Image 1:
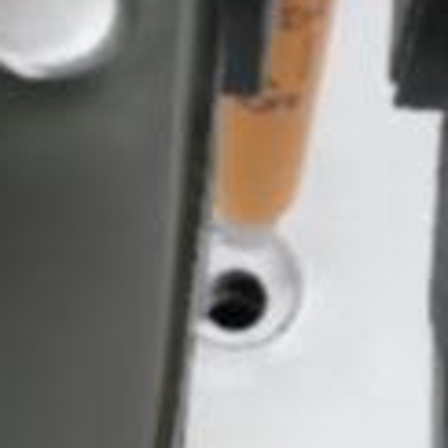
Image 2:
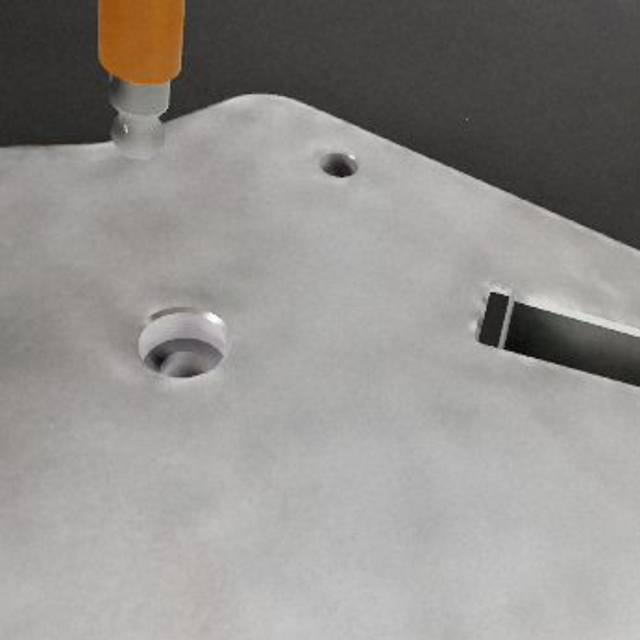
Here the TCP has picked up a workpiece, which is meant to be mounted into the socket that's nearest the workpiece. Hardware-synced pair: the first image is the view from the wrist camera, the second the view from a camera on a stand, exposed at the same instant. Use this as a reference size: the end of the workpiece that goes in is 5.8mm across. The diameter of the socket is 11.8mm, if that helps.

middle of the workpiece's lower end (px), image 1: (245, 228)
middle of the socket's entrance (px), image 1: (236, 284)
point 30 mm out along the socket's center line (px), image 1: (245, 203)
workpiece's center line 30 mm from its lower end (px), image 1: (265, 86)
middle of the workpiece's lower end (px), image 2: (137, 149)
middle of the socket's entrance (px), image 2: (183, 341)
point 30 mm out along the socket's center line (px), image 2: (175, 189)
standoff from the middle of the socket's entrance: 39 mm
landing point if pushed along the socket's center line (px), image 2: (156, 357)
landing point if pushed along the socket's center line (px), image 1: (234, 329)
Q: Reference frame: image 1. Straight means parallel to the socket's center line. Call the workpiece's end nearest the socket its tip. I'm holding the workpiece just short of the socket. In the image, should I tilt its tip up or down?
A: Up
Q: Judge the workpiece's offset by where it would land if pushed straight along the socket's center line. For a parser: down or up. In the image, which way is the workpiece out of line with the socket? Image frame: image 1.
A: down
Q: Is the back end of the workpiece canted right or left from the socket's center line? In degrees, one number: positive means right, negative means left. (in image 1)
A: 1
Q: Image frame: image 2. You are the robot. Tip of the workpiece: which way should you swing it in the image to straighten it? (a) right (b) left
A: a
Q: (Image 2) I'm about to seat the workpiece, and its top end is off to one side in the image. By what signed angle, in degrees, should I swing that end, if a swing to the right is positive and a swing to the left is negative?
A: -5°
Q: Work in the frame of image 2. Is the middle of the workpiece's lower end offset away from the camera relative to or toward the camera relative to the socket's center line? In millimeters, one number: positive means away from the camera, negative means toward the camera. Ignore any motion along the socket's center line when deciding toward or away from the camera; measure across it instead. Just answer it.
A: -3
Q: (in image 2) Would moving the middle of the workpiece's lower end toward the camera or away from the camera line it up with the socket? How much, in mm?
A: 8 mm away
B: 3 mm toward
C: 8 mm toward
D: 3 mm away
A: D
